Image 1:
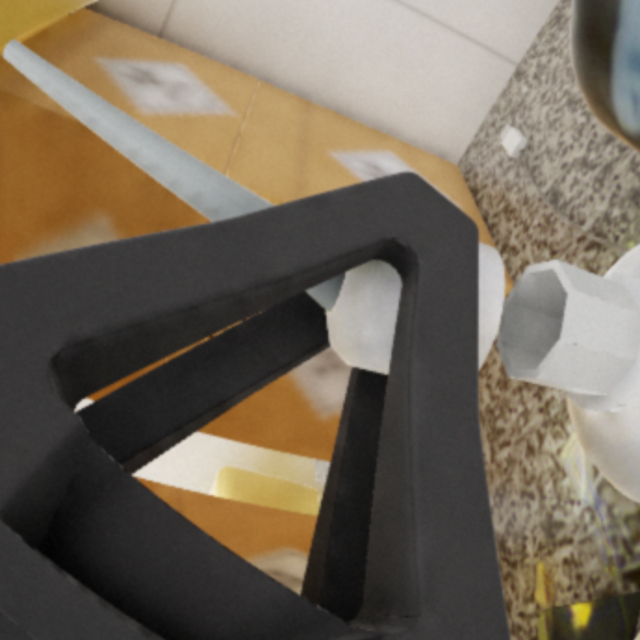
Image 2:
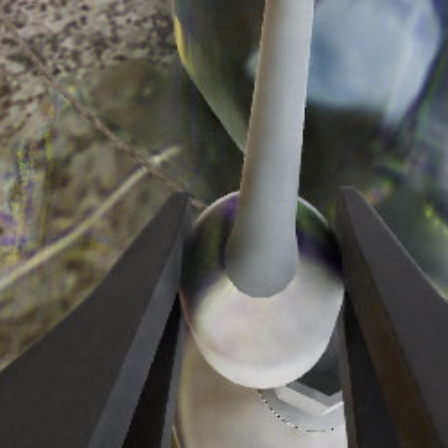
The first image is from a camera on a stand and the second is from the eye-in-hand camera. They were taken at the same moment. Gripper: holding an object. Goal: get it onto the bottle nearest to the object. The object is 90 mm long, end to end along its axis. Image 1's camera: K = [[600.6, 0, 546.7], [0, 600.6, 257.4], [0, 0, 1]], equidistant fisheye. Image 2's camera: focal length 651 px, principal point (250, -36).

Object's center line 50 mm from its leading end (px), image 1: (171, 226)
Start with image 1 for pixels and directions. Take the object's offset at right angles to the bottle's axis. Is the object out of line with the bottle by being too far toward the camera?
No
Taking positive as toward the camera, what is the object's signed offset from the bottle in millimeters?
-11.8 mm
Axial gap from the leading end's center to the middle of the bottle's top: 4.9 mm
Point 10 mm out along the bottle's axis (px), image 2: (333, 324)
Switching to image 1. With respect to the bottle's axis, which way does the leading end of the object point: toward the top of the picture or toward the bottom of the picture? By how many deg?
Up, 1.6°
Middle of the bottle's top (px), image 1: (532, 319)
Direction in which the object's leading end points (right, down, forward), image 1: [0.82, 0.29, 0.49]
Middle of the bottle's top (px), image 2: (325, 337)
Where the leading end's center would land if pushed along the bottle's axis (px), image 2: (259, 308)
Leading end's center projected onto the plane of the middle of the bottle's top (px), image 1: (491, 324)
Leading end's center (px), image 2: (261, 301)
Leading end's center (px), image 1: (467, 316)
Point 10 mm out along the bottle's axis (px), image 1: (478, 302)
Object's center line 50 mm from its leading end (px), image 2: (261, 183)
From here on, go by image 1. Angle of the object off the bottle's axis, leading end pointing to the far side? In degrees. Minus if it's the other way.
-3.7
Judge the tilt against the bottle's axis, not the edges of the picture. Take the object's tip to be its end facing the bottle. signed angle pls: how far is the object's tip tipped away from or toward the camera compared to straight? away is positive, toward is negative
-3.7°
